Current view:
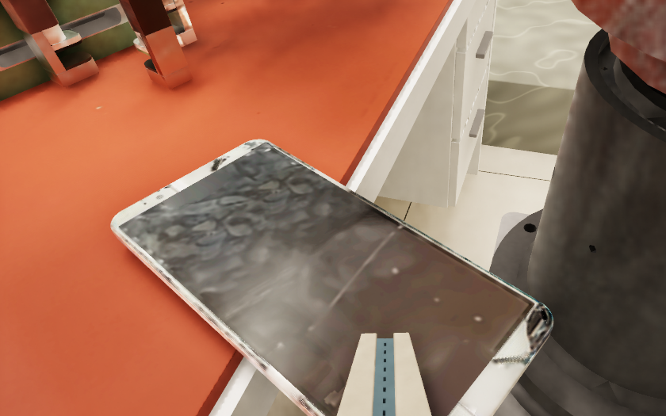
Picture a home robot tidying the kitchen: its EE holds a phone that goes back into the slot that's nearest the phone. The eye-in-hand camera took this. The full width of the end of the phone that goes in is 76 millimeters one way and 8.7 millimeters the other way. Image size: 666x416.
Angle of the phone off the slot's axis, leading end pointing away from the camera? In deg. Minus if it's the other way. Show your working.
Leading end at (191, 179)
50 mm back along its center line: (264, 233)
If it were straight, that would be at (269, 226)
The difference has a component of 0.4 px closer to the camera
At about 1.77 px/mm, that's 0.4 / 1.77 = 0.2 mm
Its back end leans asin(0.2 / 50) = 0° that way
=> 0
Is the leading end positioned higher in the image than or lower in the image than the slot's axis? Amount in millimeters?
33.2 mm lower
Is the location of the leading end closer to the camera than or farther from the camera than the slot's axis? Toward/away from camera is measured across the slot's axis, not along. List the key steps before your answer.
Leading end at (191, 179), slot at (62, 36)
Gap along the axis ≈ 166.7 mm
Pushed straight in, it lands at (19, 76)
Its miss has a component of 19.1 px closer to the camera
Scale that way ≈ 2.09 px/mm
Offset = 19.1 / 2.09 = 9.1 mm
=> Closer
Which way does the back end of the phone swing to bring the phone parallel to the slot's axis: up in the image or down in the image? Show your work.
Leading end at (191, 179)
50 mm back along its center line: (264, 233)
If it were straight, that would be at (269, 226)
The difference has a component of 8.3 px down in the image
At about 2.57 px/mm, that's 8.3 / 2.57 = 3.2 mm
Its back end leans asin(3.2 / 50) = 4° that way, so its leading end points up in the image
=> Up
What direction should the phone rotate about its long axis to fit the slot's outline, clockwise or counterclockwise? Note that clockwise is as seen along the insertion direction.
Counterclockwise
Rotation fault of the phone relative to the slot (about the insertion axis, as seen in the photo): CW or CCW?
CW
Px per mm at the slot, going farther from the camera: 2.0
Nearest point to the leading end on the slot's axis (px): (241, 121)
